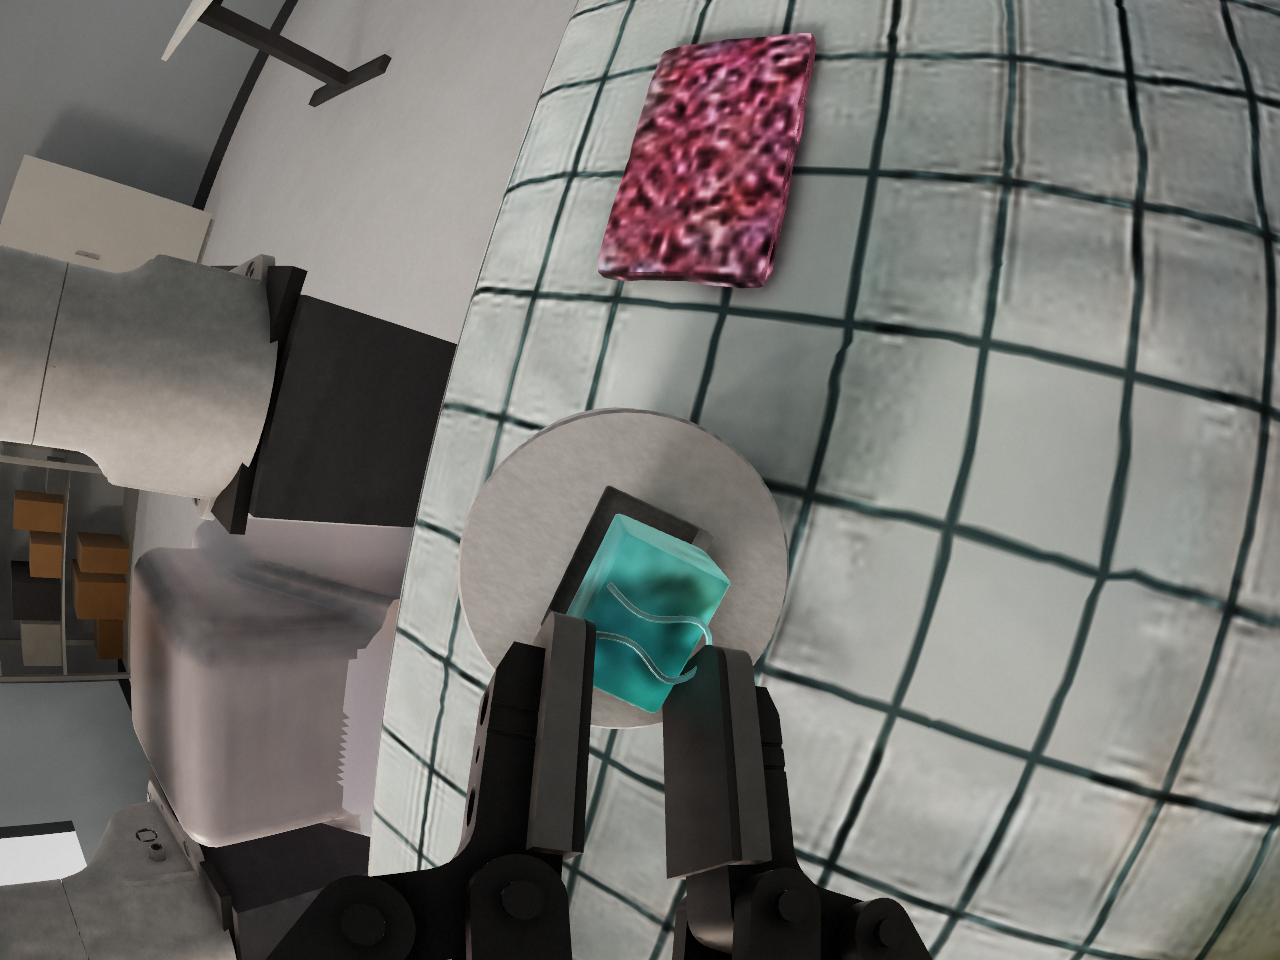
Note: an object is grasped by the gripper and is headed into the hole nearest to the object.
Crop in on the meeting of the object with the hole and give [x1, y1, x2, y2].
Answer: [460, 400, 830, 770]
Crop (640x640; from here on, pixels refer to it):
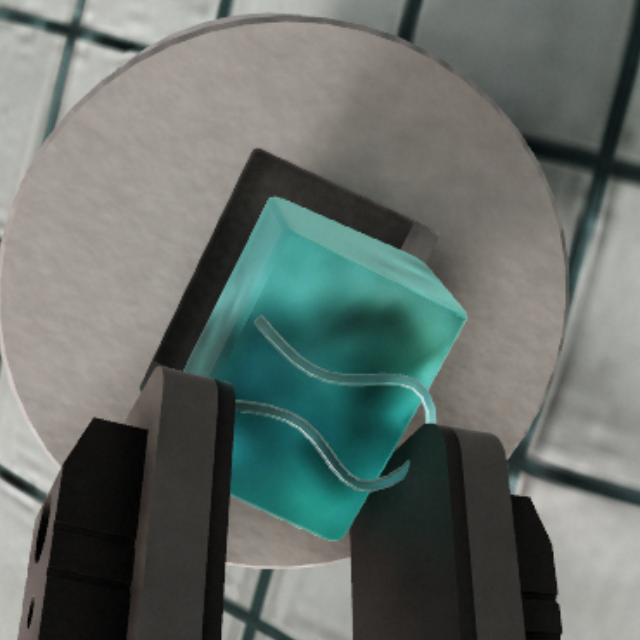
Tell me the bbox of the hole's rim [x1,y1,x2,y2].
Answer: [137, 145, 441, 467]
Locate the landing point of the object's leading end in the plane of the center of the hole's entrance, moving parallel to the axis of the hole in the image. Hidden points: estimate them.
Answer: (290, 328)
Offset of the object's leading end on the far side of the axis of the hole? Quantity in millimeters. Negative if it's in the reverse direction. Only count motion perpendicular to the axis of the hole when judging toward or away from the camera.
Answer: 1.8
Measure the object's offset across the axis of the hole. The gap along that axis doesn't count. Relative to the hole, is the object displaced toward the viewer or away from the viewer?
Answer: Away from the viewer
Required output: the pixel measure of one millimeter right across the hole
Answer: 8.7
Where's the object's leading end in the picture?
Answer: (291, 333)
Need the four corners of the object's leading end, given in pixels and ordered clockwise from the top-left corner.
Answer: (268, 191), (421, 258), (313, 460), (163, 405)
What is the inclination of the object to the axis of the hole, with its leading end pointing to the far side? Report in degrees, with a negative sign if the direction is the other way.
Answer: -6
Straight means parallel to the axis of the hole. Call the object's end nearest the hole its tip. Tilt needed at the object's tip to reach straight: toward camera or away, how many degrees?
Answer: Away, 6°
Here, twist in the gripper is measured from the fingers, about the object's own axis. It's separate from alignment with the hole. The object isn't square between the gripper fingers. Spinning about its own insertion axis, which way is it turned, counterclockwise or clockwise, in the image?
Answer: clockwise
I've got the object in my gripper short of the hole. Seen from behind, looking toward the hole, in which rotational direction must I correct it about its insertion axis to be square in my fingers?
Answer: Counter-clockwise
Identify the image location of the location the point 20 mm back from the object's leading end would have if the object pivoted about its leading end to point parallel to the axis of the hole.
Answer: (309, 395)
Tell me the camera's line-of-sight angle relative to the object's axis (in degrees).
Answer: 24°
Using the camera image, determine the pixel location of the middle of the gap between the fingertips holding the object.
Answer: (298, 504)
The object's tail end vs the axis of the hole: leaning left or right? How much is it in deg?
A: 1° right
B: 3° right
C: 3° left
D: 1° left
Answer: B
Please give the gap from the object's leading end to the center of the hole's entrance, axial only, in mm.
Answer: 1.8 mm
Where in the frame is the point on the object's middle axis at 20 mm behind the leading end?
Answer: (324, 412)
